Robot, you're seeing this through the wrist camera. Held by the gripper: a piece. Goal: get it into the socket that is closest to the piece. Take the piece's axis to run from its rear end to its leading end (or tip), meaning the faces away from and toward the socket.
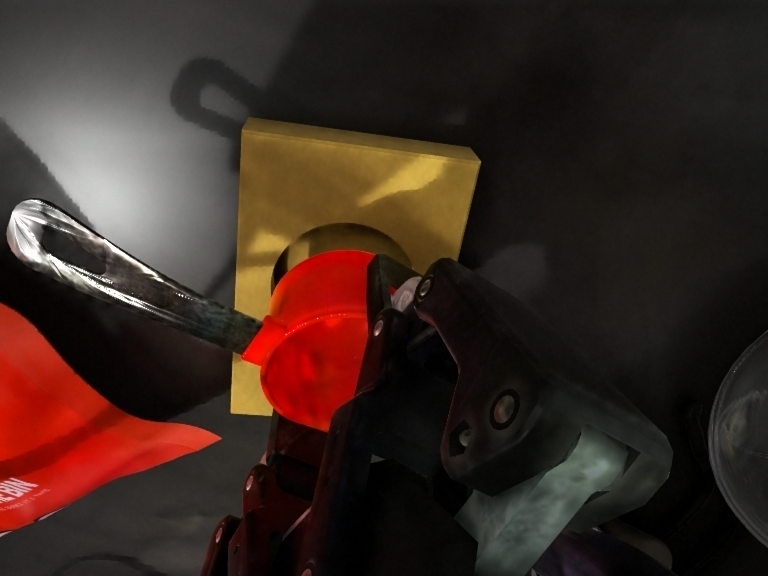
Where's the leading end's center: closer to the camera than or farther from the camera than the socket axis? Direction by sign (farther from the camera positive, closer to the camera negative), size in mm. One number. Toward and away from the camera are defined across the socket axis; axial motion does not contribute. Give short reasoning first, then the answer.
Leading end at (345, 306), socket at (344, 290)
Gap along the axis ≈ 11.2 mm
Pushed straight in, it lands at (344, 290)
Its miss has a component of 0.4 px farther from the camera
Scale that way ≈ 2.41 px/mm
Offset = 0.4 / 2.41 = 0.2 mm
So: 0.2
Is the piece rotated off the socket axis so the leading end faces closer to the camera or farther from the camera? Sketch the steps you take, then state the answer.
If it were straight, the piece would be seen about 31° from end-on
It's seen about 40° from end-on
Its rear end leans 40 - 31 = 9° farther from the camera, so its leading end points closer to the camera
So: closer
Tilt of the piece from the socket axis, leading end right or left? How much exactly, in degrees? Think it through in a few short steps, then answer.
Leading end at (345, 306)
30 mm back along its center line: (348, 369)
If it were straight, that would be at (347, 356)
The difference has a component of 0.7 px right
At about 3.3 px/mm, that's 0.7 / 3.3 = 0.2 mm
Its rear end leans asin(0.2 / 30) = 0° that way
So: 0°
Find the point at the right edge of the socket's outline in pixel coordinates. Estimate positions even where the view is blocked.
(416, 287)
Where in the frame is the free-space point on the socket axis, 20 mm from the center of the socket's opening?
(345, 319)
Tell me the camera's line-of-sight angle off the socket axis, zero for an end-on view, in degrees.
29°
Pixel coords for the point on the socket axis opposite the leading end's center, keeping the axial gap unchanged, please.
(344, 305)
